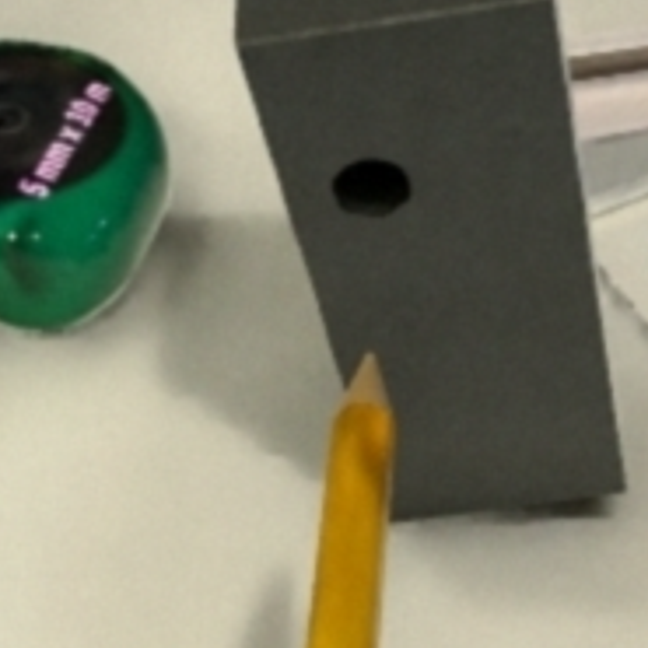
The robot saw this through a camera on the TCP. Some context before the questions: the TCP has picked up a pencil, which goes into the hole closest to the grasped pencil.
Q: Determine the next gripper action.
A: Tilt the pencil's back end 3.7° right and 11.9° away from the camera, pivoting on its leading end. Shift the pencil 1.8 mm towards the camera. Then slide it straight in.

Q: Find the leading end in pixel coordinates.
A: (370, 354)

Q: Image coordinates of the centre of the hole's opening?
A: (371, 188)

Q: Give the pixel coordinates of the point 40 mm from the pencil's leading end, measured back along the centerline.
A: (349, 579)

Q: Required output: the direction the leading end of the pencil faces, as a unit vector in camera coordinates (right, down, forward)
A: [0.01, -0.62, 0.79]

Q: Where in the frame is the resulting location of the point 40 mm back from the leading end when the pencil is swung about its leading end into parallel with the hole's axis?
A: (375, 631)

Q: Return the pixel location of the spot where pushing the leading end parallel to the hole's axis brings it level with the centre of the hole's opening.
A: (367, 199)

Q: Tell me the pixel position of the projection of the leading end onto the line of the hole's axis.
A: (374, 344)
